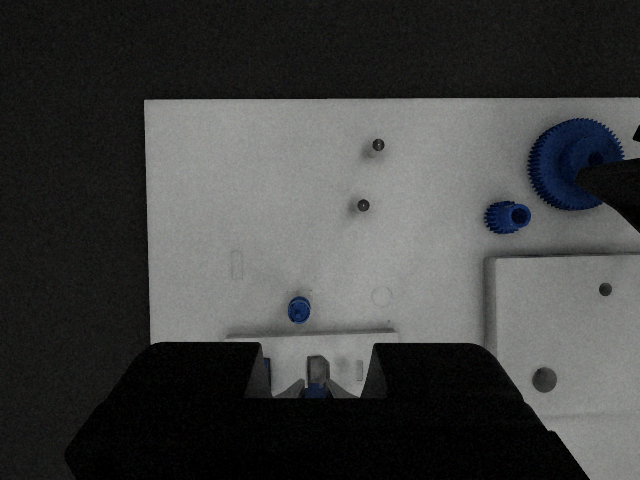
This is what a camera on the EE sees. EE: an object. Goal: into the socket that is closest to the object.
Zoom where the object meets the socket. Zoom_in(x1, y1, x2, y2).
zoom_in(260, 320, 360, 420)
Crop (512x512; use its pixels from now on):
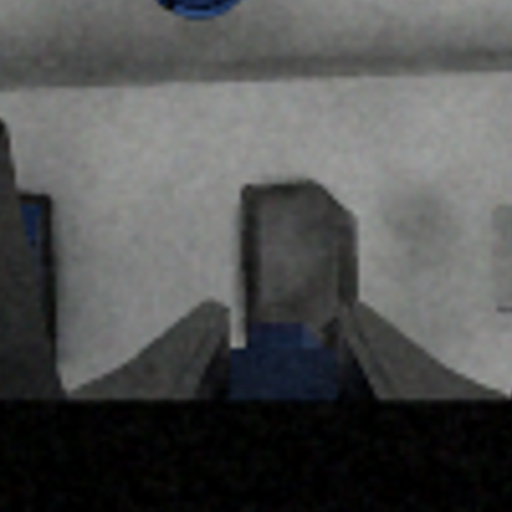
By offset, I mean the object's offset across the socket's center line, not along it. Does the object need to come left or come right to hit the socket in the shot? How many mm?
Right, 3 mm
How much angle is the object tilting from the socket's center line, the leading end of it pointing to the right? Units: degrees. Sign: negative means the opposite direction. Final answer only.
1
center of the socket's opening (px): [300, 272]
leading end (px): [285, 400]
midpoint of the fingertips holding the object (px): [276, 338]
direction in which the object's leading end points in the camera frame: [-0.02, 0.02, 1.00]
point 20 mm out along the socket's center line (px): [306, 349]
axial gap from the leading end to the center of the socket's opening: 31 mm
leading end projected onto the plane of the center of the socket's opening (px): [279, 272]
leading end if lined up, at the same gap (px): [310, 399]
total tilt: 2°
